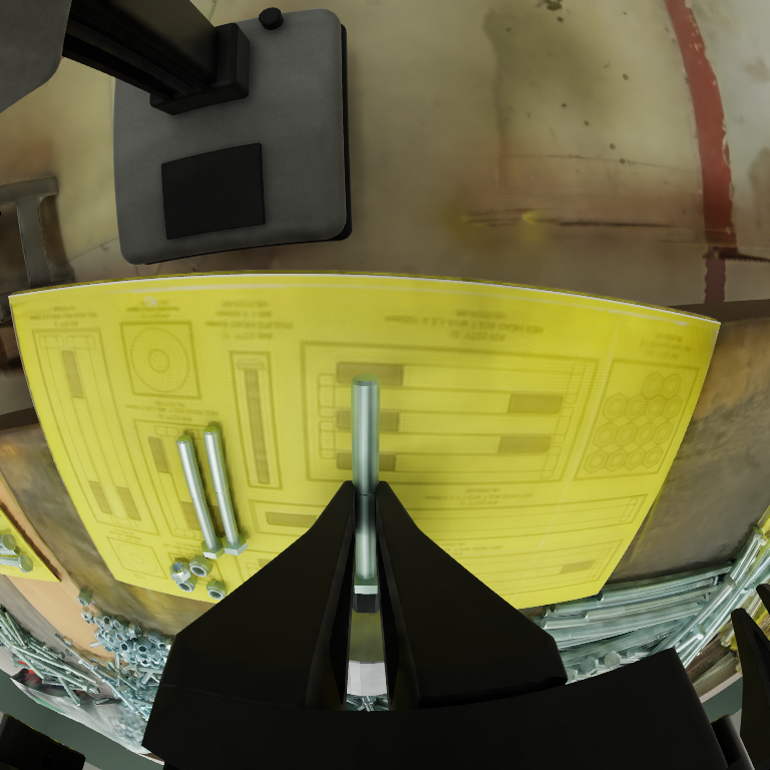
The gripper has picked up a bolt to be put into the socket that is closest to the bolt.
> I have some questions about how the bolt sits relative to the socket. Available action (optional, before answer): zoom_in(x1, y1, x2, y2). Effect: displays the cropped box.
zoom_in(250, 450, 480, 680)
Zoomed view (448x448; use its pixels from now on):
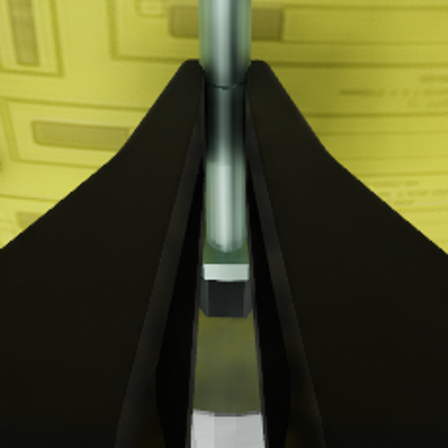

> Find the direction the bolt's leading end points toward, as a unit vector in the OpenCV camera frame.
[-0.02, 0.94, 0.33]

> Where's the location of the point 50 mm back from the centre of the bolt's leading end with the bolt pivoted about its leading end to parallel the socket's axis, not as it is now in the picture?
(231, 44)

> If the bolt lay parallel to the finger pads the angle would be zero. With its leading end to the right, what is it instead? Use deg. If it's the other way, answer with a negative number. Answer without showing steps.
0

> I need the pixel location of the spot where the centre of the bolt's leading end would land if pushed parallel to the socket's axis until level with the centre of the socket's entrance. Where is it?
(225, 311)

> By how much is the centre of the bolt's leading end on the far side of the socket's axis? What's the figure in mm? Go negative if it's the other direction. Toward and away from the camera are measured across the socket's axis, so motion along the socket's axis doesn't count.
-5.4

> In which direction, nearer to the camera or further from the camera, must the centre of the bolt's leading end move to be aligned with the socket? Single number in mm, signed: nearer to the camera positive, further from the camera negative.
-5.4

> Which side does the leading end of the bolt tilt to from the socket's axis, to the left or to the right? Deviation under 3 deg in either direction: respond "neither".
neither

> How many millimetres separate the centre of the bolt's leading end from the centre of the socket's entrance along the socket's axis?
20.0 mm

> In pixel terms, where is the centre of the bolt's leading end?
(226, 256)

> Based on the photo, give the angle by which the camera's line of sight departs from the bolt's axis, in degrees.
41 deg

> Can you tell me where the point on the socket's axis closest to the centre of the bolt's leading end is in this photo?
(227, 233)

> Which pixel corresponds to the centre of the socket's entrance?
(226, 289)

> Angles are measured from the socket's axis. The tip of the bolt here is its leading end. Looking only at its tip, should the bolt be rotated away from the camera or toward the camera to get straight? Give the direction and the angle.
Away from the camera, 5°

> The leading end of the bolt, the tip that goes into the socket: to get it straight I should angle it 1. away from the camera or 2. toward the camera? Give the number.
1
